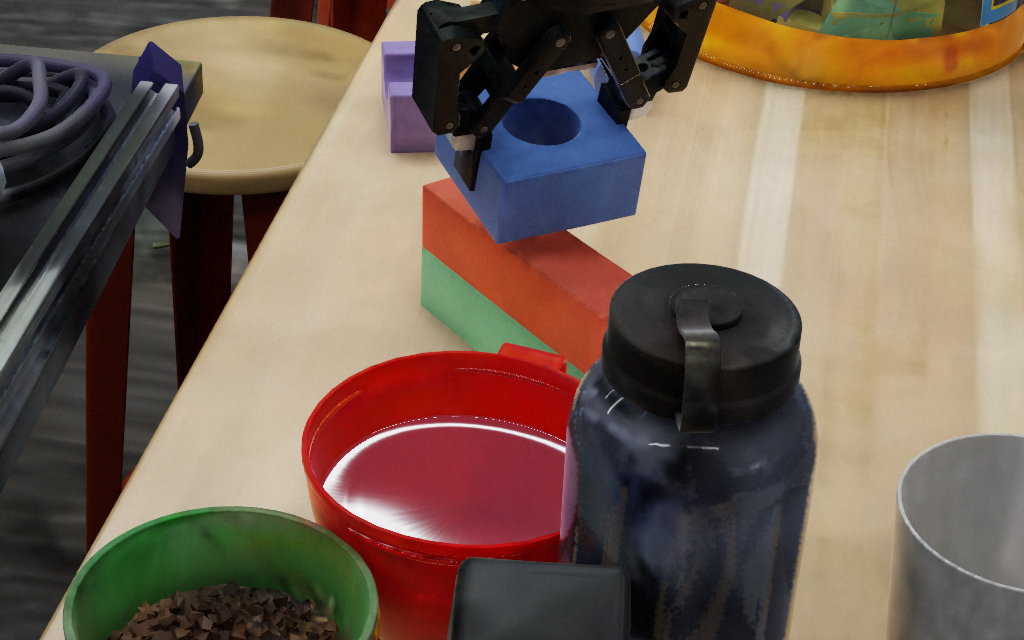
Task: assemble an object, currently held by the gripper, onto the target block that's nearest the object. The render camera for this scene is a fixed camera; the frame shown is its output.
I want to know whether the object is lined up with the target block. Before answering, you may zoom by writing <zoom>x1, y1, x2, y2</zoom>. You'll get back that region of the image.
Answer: <zoom>270, 0, 790, 520</zoom>
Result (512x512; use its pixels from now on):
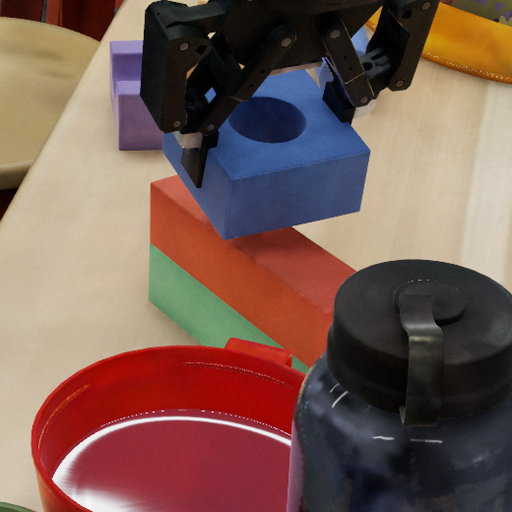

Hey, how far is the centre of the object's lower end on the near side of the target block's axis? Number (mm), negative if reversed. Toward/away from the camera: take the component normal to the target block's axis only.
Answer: -5

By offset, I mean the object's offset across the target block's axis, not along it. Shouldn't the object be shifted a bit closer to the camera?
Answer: Yes

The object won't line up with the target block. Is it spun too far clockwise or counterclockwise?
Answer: It's spun 11° too far clockwise.

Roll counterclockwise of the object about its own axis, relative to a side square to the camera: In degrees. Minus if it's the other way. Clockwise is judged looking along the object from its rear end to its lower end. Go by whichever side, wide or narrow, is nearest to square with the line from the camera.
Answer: +30

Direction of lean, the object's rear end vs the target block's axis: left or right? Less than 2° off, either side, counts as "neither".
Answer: Right

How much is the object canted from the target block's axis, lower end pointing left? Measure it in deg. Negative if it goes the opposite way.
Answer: +4

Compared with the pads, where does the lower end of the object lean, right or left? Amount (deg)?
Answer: 0°

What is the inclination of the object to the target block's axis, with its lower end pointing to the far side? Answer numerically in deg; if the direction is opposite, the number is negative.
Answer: +8

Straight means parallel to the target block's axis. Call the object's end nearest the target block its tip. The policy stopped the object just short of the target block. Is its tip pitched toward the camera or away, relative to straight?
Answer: Its tip is pitched away from the camera.

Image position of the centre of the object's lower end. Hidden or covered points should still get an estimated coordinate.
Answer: [259, 181]

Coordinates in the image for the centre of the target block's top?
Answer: [262, 234]

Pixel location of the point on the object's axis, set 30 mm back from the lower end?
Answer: [266, 132]

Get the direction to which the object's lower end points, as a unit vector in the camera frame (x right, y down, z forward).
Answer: [-0.10, 0.75, 0.65]

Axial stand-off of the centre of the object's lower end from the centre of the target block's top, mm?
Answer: 28 mm

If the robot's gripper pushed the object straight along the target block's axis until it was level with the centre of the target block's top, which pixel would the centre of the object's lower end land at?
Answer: [257, 229]

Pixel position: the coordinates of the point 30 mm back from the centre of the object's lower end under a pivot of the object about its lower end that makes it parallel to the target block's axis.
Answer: [262, 128]

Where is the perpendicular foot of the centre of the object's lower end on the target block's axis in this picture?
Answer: [265, 186]
